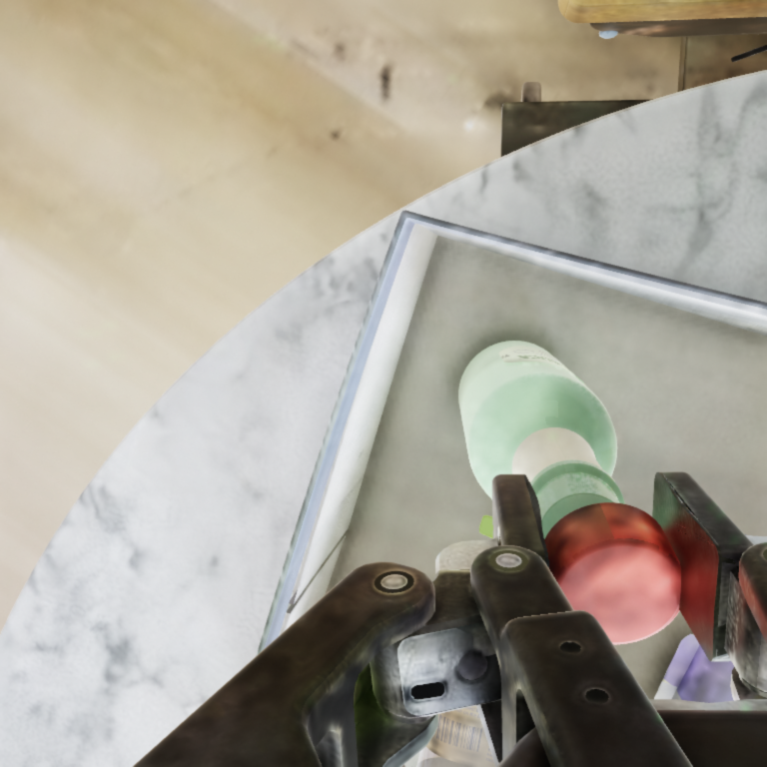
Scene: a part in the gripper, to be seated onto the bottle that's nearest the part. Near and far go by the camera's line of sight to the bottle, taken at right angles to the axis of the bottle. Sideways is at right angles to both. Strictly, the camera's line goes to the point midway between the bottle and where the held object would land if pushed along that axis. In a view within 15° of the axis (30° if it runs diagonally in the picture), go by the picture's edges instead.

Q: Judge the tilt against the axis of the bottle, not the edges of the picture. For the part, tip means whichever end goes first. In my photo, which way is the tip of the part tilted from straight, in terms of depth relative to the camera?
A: Toward the camera
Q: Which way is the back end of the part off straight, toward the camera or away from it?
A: Away from the camera, by 15°.
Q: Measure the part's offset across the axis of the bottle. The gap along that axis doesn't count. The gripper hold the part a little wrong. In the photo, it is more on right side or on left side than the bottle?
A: Right side
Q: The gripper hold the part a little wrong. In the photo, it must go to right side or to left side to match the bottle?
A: Left side
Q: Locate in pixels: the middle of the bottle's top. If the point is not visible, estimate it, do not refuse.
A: [585, 538]
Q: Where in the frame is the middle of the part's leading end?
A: [603, 554]
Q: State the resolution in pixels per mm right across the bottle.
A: 4.5
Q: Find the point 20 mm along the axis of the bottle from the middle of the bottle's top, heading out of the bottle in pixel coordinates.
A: [598, 572]
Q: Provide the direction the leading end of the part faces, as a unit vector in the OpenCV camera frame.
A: [0.03, -0.39, 0.92]
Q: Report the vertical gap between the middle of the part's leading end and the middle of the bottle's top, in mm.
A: 12.1 mm
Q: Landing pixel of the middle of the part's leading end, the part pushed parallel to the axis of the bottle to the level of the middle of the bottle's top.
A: [595, 535]
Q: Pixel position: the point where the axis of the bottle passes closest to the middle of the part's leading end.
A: [592, 557]
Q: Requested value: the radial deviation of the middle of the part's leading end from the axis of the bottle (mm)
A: 2.3 mm
